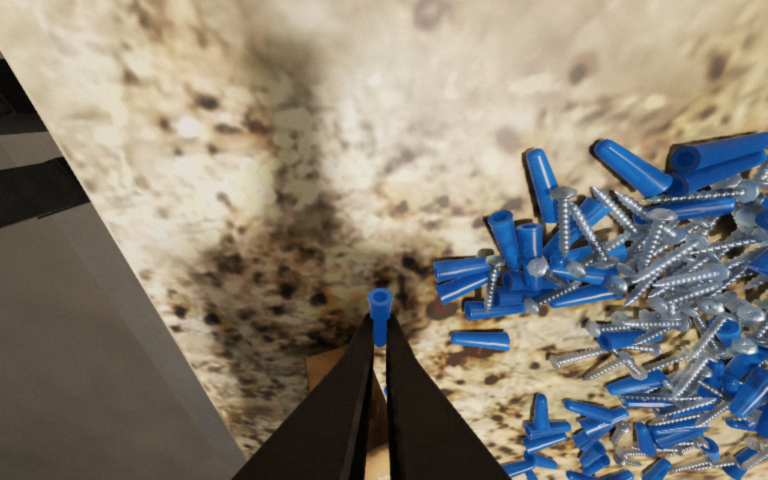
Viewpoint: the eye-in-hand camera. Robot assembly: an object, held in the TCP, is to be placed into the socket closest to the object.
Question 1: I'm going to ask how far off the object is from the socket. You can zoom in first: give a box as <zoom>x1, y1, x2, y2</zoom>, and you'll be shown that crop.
<zoom>260, 250, 450, 440</zoom>
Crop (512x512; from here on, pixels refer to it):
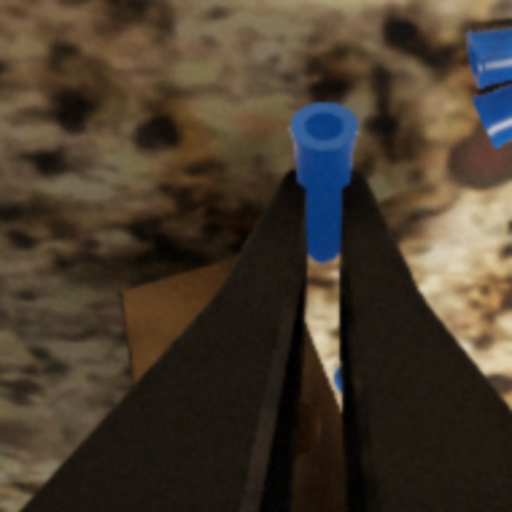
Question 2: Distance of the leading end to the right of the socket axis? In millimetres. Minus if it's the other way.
+4.4
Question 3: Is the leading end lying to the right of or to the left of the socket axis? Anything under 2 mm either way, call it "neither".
right
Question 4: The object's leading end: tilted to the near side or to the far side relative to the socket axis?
far side
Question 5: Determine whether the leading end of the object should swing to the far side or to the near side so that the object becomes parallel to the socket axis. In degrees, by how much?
5 degrees to the near side
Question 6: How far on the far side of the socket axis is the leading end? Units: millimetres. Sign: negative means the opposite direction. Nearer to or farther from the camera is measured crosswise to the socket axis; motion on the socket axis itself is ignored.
+14.5
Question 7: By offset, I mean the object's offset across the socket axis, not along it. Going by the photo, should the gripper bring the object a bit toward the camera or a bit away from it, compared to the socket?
A bit toward the camera, 14.5 mm.
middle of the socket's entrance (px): (292, 428)
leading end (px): (323, 252)
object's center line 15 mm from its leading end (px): (323, 188)
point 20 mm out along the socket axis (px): (292, 346)
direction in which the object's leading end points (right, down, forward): [-0.01, 0.84, 0.54]
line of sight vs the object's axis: 36 degrees
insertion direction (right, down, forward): [-0.03, 0.89, 0.46]
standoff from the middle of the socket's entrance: 22.3 mm
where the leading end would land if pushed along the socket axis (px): (320, 341)
